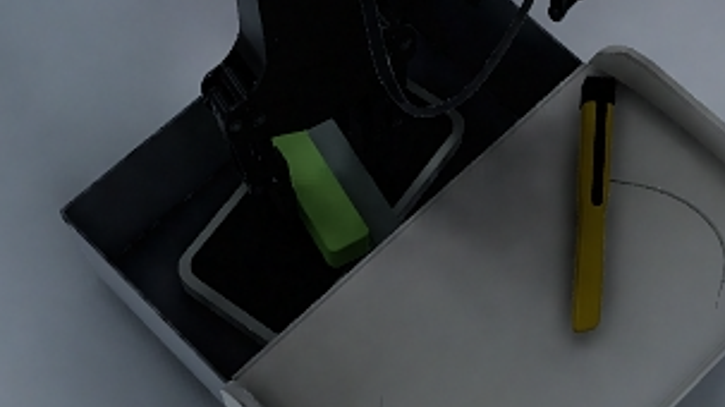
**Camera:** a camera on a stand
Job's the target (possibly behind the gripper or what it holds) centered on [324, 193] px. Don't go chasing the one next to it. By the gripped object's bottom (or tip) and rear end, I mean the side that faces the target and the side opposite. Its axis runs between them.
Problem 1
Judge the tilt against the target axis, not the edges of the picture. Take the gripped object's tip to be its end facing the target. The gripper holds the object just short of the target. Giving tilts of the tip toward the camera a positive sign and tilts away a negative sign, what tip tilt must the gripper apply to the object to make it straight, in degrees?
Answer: -4°
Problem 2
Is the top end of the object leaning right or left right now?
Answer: Left
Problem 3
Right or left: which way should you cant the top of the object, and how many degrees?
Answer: Right, 3 degrees
